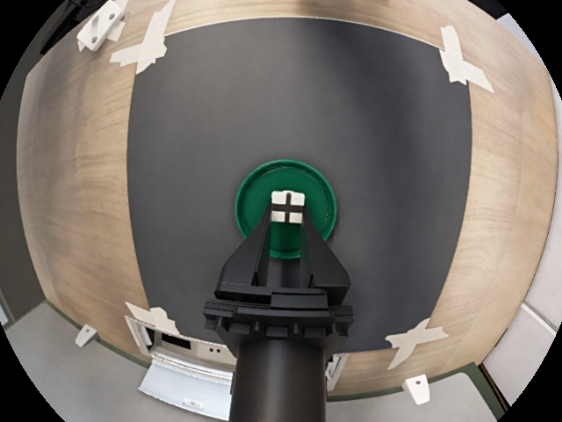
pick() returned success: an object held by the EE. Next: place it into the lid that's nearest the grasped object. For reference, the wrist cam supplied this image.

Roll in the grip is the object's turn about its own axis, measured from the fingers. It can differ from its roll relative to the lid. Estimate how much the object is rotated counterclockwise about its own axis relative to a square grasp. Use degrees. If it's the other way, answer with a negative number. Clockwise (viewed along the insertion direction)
-2
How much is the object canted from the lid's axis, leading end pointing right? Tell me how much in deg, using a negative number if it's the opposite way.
-2
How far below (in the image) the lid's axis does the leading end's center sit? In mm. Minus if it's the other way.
-7.9
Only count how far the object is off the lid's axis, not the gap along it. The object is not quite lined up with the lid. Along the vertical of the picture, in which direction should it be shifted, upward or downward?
Downward
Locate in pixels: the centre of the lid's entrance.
(285, 212)
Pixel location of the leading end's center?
(286, 205)
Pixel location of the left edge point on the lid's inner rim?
(237, 211)
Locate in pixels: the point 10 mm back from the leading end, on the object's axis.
(285, 207)
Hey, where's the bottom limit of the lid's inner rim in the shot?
(284, 257)
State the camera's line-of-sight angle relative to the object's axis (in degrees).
11°
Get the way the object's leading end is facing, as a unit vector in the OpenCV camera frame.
[0.04, -0.22, 0.97]
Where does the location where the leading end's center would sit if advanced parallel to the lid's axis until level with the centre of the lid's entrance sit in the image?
(286, 203)
